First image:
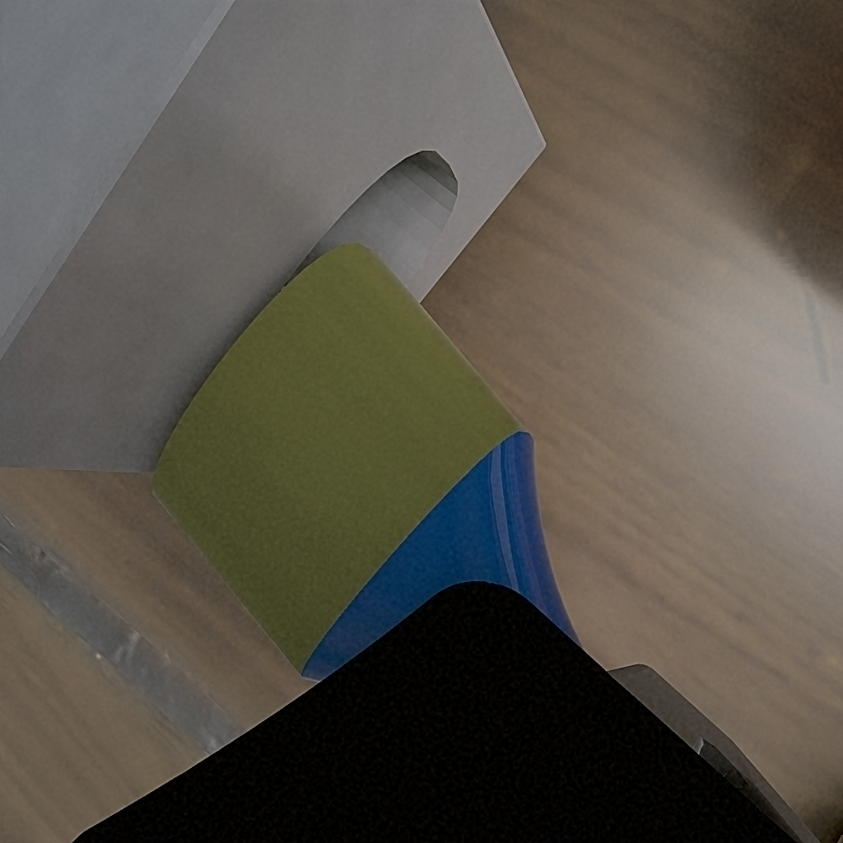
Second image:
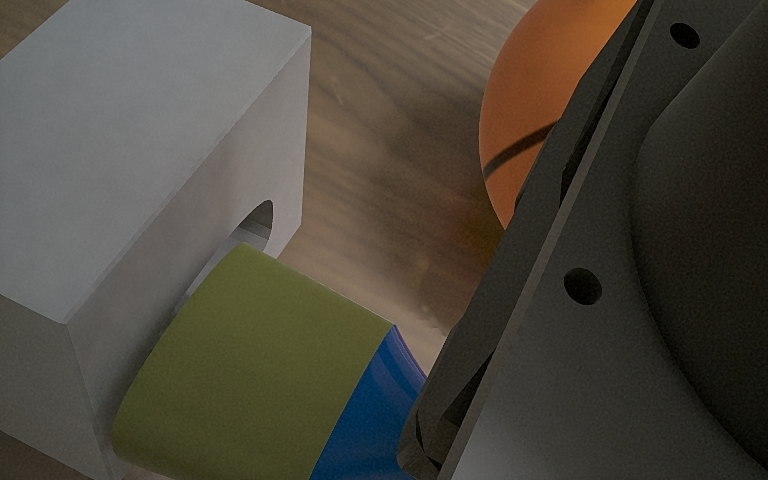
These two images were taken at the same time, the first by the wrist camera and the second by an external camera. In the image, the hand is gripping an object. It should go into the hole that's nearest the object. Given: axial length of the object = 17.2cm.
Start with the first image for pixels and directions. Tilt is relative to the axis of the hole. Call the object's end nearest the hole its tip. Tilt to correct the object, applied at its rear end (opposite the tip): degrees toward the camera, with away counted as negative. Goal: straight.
-3°
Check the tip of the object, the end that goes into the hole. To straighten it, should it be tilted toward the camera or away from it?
Toward the camera
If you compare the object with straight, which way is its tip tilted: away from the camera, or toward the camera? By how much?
Away from the camera, 3 degrees
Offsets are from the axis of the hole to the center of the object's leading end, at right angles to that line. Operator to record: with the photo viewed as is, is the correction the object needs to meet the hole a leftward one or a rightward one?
Rightward
